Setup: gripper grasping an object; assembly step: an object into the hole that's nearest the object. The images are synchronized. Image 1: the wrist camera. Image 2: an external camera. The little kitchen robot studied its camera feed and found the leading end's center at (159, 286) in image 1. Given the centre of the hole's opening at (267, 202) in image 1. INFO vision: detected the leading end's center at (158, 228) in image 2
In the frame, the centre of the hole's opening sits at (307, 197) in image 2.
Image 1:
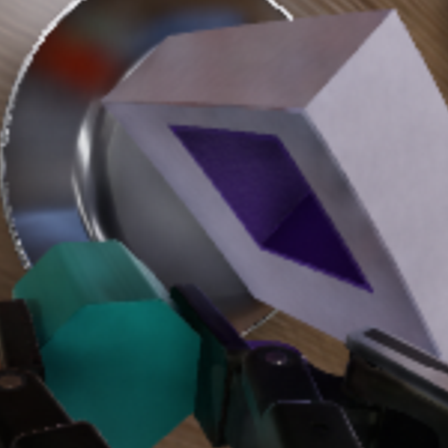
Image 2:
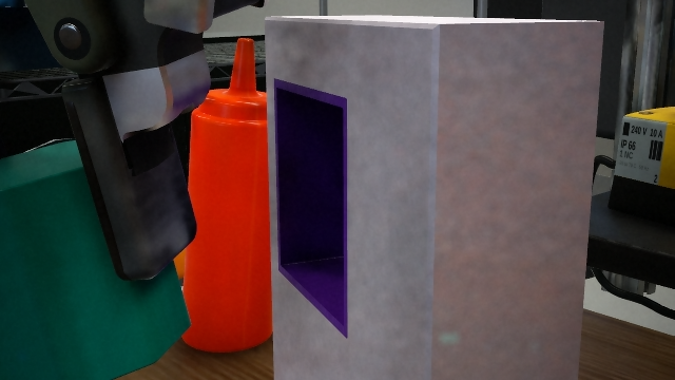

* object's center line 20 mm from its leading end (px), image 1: (97, 346)
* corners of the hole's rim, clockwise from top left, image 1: (173, 129), (276, 142), (366, 286), (259, 245)
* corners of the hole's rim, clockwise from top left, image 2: (276, 87), (343, 108), (343, 326), (280, 265)
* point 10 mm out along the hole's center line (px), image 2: (264, 202)
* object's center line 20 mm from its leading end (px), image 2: (62, 260)
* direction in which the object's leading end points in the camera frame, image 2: [0.87, -0.30, 0.40]
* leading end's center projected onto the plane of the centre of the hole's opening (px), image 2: (303, 212)
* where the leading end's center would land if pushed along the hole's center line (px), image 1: (251, 190)
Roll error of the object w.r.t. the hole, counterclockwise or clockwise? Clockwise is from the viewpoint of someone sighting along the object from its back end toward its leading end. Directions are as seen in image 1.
counterclockwise
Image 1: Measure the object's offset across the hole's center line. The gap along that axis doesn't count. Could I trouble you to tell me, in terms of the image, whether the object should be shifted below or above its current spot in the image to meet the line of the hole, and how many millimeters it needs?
Below, 4.4 mm
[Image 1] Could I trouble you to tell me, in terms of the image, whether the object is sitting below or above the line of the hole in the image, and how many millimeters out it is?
Above, 4.4 mm
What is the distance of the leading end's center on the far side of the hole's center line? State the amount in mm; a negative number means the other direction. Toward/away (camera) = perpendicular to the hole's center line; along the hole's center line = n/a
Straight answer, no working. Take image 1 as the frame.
2.2
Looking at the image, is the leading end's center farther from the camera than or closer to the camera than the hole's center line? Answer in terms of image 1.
farther
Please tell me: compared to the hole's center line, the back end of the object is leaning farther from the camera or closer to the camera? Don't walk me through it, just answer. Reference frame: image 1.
farther
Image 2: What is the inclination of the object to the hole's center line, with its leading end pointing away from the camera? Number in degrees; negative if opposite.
2
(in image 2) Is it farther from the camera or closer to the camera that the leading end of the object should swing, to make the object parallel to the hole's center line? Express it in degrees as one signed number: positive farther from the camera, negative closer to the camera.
-2
